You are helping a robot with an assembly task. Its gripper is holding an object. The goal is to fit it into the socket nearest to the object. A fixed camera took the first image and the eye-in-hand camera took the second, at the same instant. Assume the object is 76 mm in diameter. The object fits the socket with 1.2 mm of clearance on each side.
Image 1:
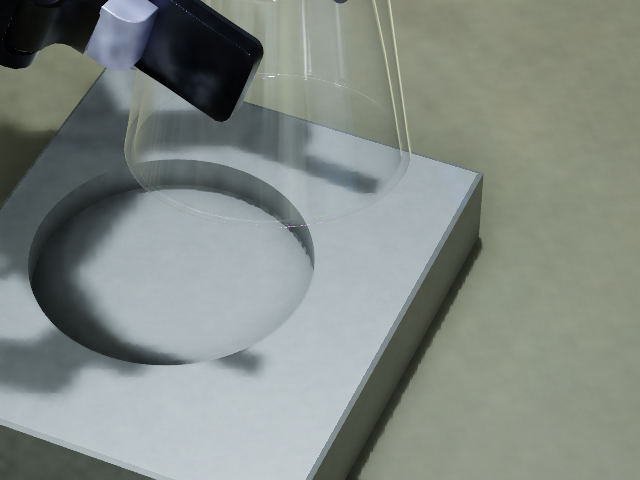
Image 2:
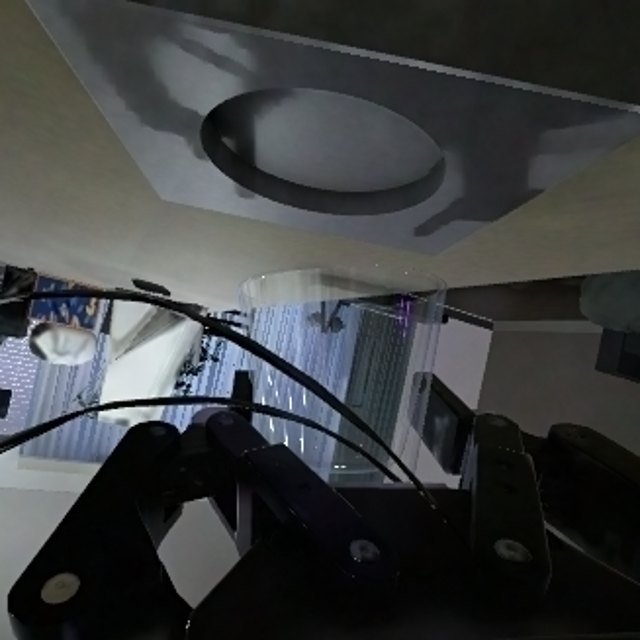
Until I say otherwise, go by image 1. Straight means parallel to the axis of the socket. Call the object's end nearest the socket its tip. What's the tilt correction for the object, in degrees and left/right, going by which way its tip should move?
2° right
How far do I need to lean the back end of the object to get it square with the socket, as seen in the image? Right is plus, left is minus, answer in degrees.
-2°
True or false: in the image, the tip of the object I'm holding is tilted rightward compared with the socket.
False
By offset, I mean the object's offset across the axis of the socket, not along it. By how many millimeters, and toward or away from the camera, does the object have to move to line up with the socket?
5.9 mm toward the camera.
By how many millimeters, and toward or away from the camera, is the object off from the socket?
5.9 mm away from the camera.
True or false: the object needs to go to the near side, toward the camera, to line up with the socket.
True
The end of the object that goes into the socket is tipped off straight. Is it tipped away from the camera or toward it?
toward
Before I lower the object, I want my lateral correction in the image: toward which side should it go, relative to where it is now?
The left.
